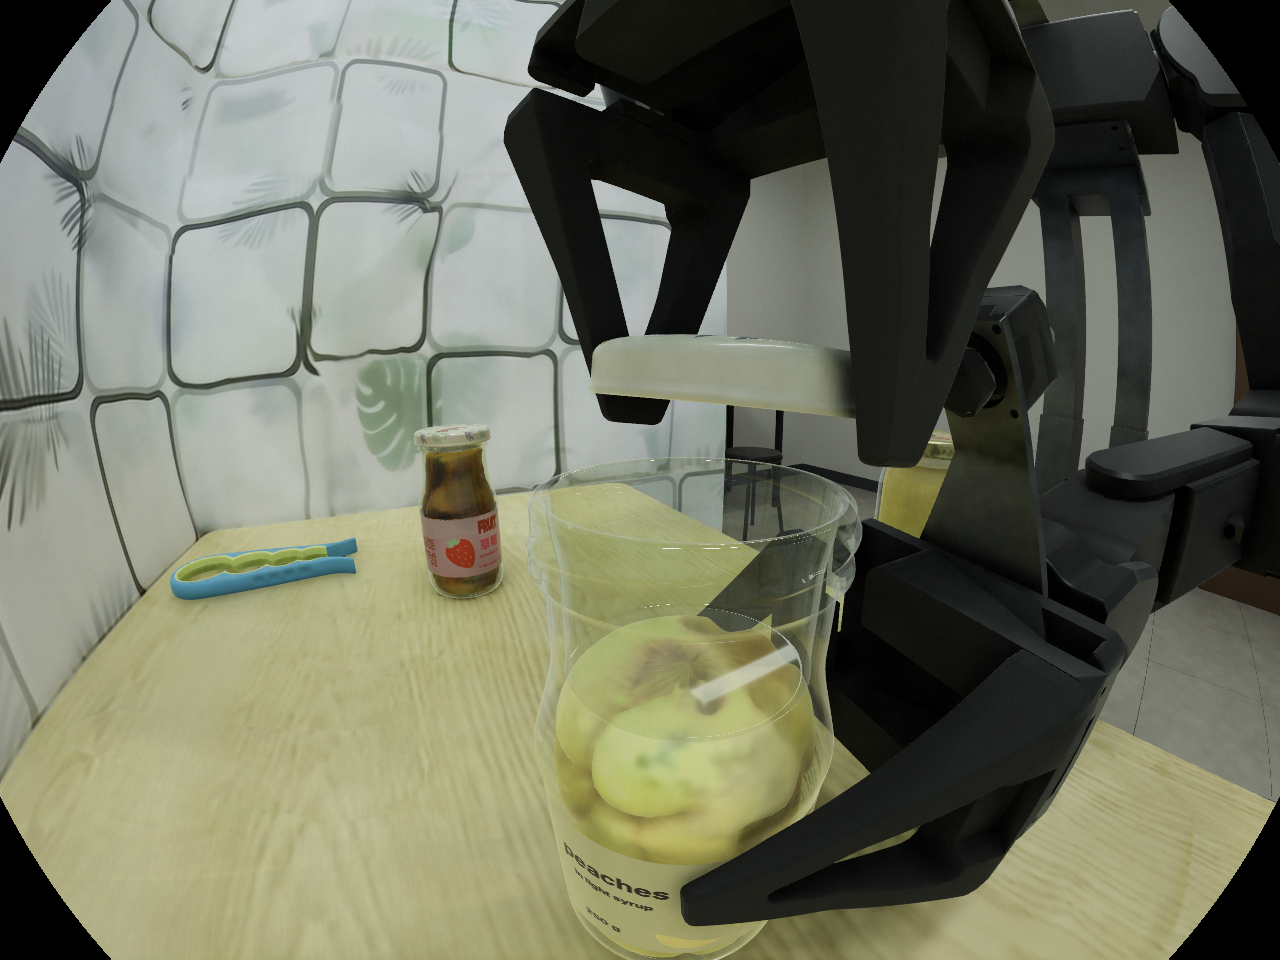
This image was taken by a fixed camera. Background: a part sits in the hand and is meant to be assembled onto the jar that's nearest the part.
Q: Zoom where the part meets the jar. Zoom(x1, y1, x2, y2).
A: zoom(420, 200, 1050, 830)
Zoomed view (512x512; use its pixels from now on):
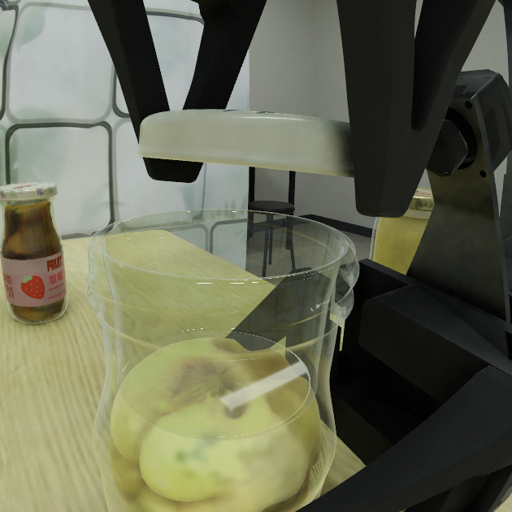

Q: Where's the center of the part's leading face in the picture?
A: [270, 166]

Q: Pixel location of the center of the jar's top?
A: [222, 232]

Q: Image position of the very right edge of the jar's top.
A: [353, 237]

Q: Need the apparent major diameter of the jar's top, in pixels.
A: 265

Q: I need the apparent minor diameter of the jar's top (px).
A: 72

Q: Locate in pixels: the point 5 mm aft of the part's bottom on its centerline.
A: [272, 144]

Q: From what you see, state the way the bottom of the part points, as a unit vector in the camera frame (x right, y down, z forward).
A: [-0.07, 0.98, 0.18]

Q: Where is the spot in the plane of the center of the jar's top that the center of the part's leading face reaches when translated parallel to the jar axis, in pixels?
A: [268, 222]

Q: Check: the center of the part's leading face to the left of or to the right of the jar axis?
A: right

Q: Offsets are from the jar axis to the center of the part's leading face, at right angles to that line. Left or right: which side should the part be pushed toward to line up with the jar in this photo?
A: left

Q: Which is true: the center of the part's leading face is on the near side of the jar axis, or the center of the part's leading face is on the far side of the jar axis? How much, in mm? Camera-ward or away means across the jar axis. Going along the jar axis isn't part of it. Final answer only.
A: 11.7 mm to the far side

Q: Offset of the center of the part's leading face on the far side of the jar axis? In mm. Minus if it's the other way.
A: 11.7

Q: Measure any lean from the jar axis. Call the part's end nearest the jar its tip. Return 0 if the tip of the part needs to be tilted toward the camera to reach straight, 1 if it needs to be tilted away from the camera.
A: 1

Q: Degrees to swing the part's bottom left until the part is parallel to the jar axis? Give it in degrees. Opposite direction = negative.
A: -4

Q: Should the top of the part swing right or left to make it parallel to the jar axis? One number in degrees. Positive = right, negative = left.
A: -4
